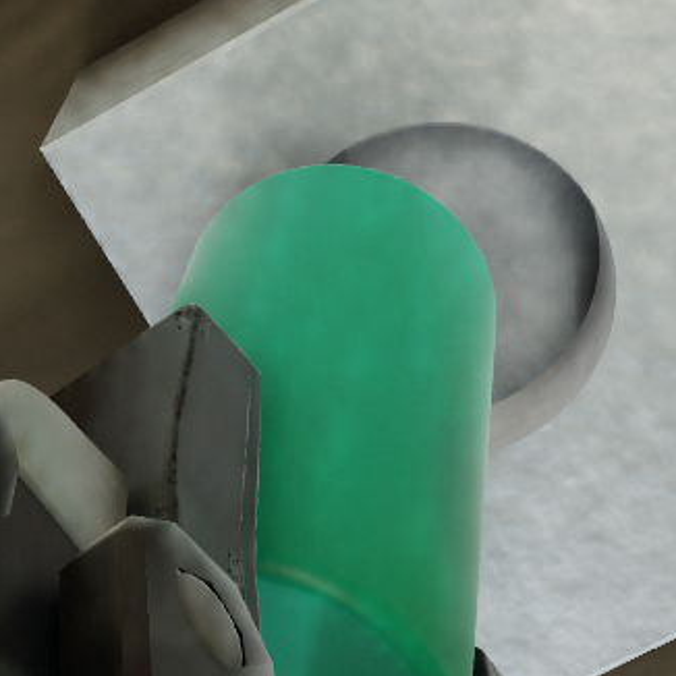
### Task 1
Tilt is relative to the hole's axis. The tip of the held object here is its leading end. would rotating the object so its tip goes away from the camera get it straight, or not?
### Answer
yes
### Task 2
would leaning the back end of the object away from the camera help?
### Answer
no
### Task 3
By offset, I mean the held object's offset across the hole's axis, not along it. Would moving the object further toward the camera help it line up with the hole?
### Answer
No
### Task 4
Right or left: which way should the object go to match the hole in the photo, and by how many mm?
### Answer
Right, 9.2 mm
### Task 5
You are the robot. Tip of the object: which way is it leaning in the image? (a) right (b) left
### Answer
a
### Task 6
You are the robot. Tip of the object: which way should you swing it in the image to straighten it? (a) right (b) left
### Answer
b
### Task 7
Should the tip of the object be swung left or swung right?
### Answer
It should be swung left.
